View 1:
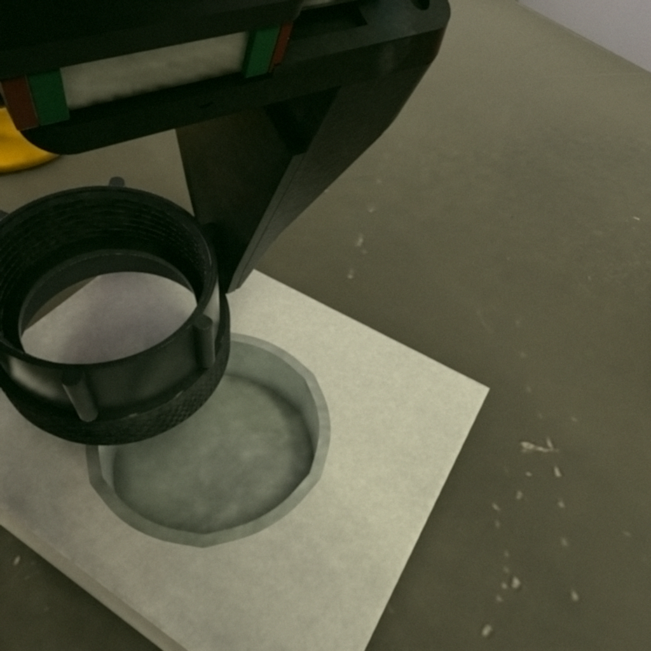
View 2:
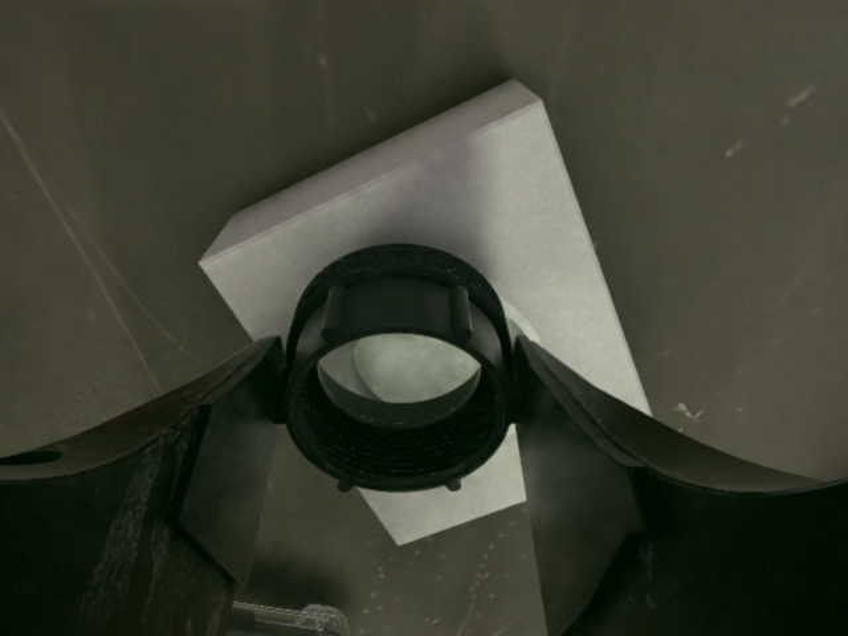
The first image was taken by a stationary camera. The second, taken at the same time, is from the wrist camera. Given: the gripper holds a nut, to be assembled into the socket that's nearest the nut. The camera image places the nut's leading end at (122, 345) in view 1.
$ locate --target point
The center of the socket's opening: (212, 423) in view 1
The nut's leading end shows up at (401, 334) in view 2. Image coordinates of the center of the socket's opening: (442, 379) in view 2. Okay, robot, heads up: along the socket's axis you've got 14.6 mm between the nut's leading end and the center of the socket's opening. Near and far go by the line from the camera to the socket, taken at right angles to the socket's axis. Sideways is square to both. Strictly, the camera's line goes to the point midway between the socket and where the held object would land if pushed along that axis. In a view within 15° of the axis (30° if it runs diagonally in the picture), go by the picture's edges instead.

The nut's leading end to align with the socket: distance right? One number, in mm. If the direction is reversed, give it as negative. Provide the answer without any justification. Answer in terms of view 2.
11
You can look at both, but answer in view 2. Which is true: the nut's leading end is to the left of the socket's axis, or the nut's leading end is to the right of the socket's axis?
left
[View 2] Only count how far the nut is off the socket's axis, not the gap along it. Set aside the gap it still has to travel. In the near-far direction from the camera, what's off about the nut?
It's too near the camera.
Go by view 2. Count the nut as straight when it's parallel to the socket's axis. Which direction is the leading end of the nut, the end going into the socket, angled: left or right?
right
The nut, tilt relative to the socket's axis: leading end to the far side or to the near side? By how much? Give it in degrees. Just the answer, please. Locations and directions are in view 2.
near side, 6.3 degrees
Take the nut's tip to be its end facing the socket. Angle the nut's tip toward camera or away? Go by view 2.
away
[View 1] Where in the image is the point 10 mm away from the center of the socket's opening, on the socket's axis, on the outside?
(209, 403)
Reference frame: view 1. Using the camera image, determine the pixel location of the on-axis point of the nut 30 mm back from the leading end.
(100, 273)
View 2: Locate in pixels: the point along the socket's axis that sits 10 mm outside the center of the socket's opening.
(444, 398)
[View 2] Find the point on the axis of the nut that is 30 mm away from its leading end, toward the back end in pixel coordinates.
(399, 412)
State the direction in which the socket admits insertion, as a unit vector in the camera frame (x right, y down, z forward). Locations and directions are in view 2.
[-0.04, -0.48, 0.88]
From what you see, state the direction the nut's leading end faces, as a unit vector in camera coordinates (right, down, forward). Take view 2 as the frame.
[-0.02, -0.57, 0.82]
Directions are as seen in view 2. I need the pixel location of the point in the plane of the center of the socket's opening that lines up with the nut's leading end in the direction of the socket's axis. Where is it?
(401, 309)
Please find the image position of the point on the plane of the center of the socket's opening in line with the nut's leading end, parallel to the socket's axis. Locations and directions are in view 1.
(132, 377)
